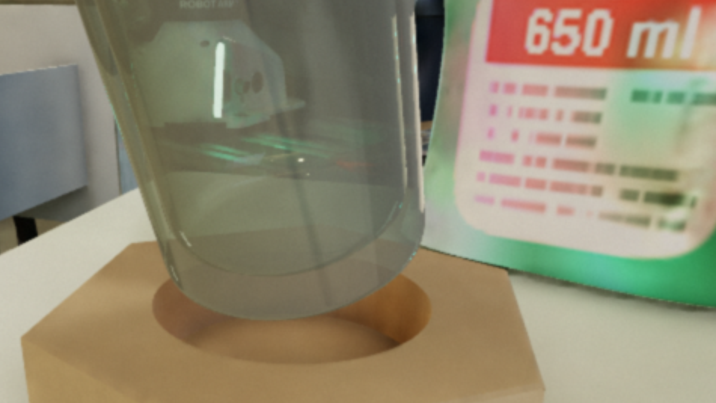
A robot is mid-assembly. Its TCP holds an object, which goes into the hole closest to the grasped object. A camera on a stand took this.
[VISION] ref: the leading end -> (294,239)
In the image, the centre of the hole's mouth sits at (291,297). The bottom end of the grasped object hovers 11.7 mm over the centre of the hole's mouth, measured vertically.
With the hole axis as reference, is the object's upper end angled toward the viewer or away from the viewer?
Toward

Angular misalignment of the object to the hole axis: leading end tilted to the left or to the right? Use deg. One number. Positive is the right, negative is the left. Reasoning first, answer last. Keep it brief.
Leading end at (294,239)
30 mm back along its center line: (264,86)
If it were straight, that would be at (296,69)
The difference has a component of 31.0 px to the left
At about 6.17 px/mm, that's 31.0 / 6.17 = 5.0 mm
Its upper end leans asin(5.0 / 30) = 10° that way, so its leading end points to the right
Answer: 10

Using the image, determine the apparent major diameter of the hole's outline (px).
279 px

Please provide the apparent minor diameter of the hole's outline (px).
112 px

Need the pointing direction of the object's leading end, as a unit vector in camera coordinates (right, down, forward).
[0.17, 0.78, 0.60]

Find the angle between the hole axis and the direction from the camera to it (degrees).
67°

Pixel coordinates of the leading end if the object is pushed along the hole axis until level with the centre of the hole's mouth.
(293,298)
